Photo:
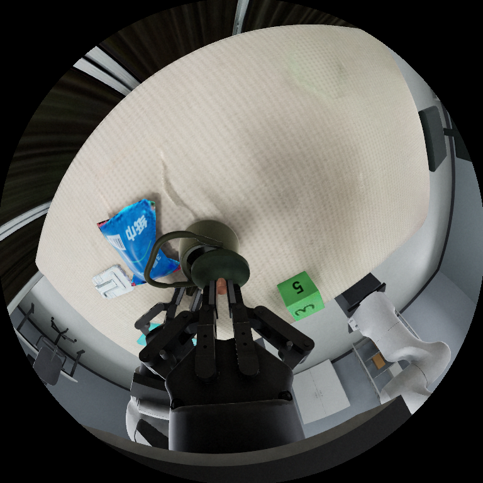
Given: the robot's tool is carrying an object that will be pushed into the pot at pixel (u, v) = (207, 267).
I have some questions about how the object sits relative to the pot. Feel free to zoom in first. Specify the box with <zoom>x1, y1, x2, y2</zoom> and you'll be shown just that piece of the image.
<zoom>170, 200, 290, 320</zoom>
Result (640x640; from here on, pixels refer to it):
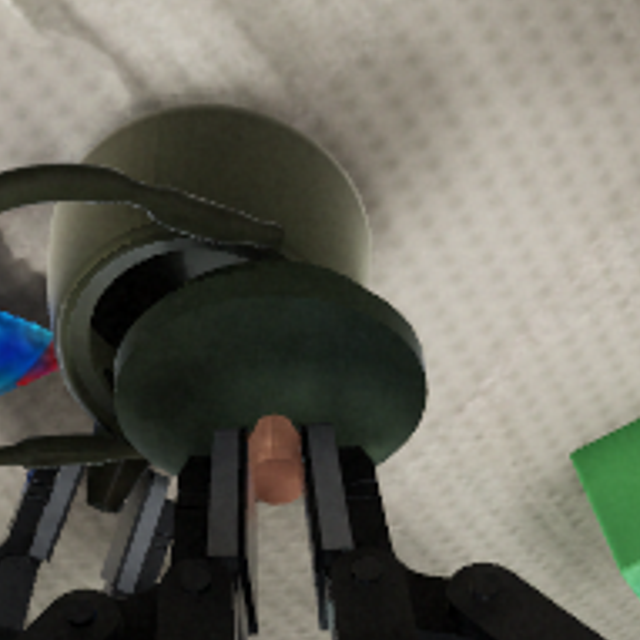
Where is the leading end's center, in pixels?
(268, 356)
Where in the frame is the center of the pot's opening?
(199, 358)
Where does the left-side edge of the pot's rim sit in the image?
(66, 350)
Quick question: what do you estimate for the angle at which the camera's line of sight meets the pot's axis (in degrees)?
35.1°
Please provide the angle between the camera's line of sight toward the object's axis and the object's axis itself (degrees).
47.7°
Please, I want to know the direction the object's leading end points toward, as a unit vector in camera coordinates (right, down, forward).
[-0.12, -0.63, 0.77]
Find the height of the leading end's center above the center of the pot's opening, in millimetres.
27.4 mm
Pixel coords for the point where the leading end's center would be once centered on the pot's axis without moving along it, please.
(194, 426)
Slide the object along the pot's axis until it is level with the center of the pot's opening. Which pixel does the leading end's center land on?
(267, 292)
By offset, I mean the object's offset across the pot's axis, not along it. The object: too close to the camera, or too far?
Too close
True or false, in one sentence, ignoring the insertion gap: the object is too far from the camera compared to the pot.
False, it is not too far from the camera.
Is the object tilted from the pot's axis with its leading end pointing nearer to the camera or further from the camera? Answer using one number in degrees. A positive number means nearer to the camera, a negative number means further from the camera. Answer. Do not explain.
12.8
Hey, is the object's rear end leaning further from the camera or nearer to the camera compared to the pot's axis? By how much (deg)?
further, 12.8°
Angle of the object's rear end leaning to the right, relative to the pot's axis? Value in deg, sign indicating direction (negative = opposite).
1.9
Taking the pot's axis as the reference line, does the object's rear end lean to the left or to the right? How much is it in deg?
right, 1.9°
